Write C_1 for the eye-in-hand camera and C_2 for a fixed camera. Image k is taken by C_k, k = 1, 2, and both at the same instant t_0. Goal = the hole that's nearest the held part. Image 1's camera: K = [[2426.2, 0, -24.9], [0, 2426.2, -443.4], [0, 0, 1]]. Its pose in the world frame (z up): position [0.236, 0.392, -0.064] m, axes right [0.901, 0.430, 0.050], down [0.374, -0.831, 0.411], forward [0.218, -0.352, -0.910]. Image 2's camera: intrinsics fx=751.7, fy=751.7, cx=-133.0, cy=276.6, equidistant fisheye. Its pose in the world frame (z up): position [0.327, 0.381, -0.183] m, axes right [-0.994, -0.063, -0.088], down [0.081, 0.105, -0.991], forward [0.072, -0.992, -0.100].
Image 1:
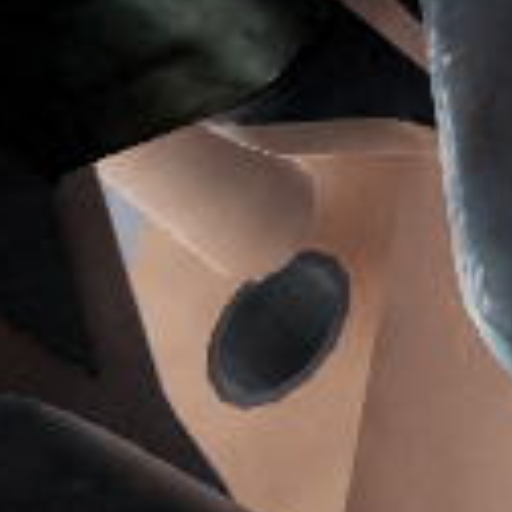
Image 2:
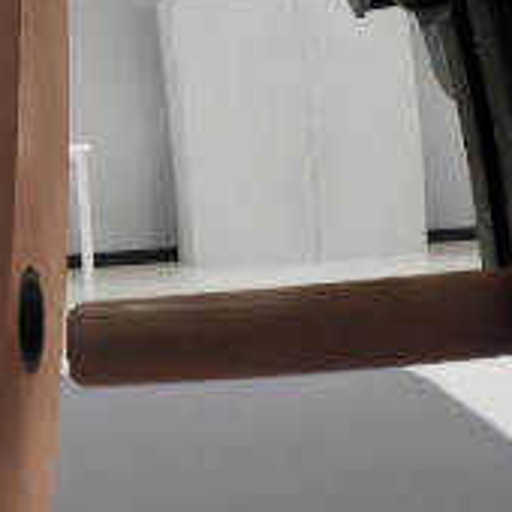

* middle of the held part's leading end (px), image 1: (273, 227)
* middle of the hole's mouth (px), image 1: (277, 327)
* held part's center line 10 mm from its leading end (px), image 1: (180, 151)
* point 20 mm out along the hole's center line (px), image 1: (100, 162)
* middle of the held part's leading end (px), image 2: (72, 345)
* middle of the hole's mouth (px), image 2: (31, 320)
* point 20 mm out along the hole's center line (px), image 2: (202, 317)
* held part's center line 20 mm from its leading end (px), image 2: (253, 333)
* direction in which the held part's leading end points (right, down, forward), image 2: [-0.90, 0.08, 0.42]
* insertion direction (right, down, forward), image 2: [-0.88, 0.03, 0.47]
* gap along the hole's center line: 6 mm
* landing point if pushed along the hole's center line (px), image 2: (22, 345)
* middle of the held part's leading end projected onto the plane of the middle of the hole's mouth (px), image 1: (322, 273)

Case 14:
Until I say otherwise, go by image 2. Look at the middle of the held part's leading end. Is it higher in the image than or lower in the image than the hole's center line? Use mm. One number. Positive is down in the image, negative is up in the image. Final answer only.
+3

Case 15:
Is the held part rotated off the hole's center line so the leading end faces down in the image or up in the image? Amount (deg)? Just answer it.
3° down

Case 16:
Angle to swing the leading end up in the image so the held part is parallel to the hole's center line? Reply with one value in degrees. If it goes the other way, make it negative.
+3

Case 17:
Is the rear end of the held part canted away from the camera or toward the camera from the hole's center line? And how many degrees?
3° away

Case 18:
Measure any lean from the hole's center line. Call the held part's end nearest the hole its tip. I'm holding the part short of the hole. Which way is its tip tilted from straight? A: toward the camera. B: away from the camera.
A

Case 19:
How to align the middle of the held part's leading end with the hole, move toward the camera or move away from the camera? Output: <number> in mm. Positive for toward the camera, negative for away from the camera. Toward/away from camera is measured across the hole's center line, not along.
-4

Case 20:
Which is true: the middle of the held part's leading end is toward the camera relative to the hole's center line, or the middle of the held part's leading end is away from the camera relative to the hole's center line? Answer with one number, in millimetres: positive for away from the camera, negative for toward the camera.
-4
